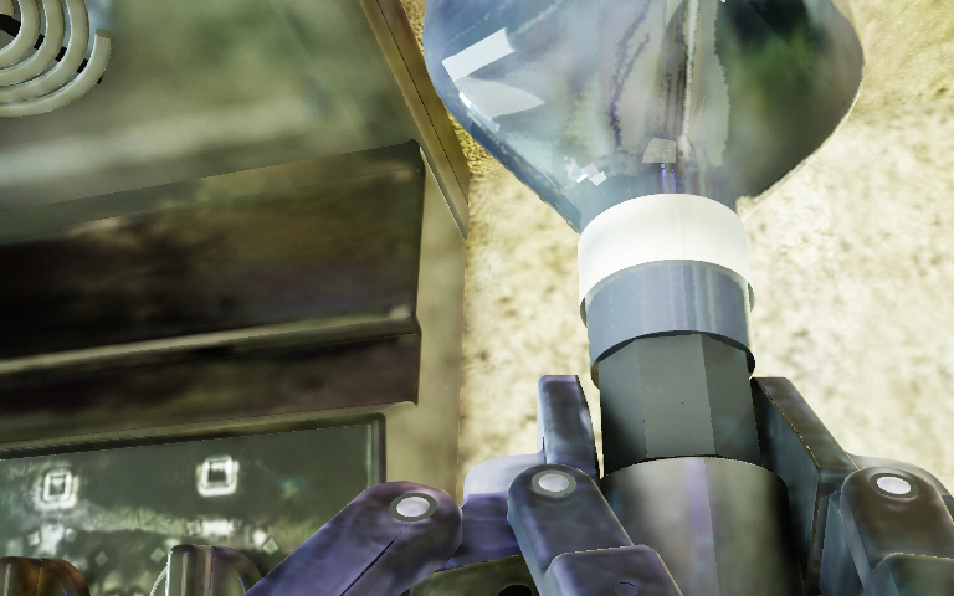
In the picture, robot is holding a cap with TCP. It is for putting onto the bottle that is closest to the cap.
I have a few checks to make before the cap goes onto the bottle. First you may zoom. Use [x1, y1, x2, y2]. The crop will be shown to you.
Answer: [550, 256, 890, 596]
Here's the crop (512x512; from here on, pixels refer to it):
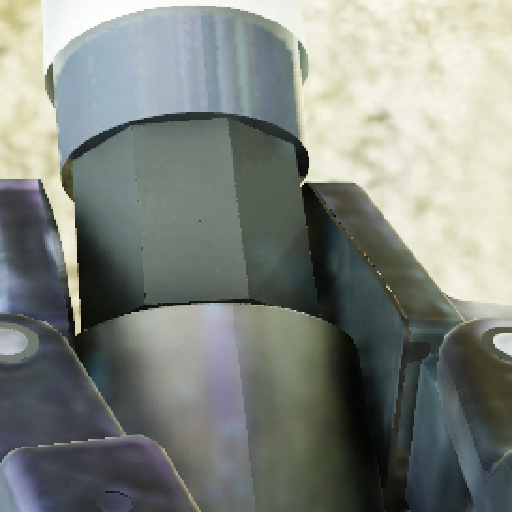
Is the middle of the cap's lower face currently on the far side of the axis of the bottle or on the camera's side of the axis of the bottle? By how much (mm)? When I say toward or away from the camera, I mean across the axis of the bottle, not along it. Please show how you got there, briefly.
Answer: Leading end at (201, 365), bottle at (199, 345)
Gap along the axis ≈ 3.3 mm
Pushed straight on, it lands at (198, 335)
Its miss has a component of 10.7 px towards the camera
Scale that way ≈ 3.4 px/mm
Offset = 10.7 / 3.4 = 3.1 mm
=> 3.1 mm to the camera's side
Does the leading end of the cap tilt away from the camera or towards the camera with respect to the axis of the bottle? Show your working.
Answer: If it were straight, the cap would be seen about 70° from end-on
It's seen about 68° from end-on
Its back end leans 70 - 68 = 2° towards the camera, so its leading end points away from the camera
=> away
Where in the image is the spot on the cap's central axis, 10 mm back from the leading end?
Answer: (210, 457)
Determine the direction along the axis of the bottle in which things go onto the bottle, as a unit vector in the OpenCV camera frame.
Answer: [0.02, -0.84, 0.54]
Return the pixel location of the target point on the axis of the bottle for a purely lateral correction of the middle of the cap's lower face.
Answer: (202, 375)
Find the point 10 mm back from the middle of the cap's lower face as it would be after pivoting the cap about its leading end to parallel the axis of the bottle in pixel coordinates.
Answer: (210, 458)
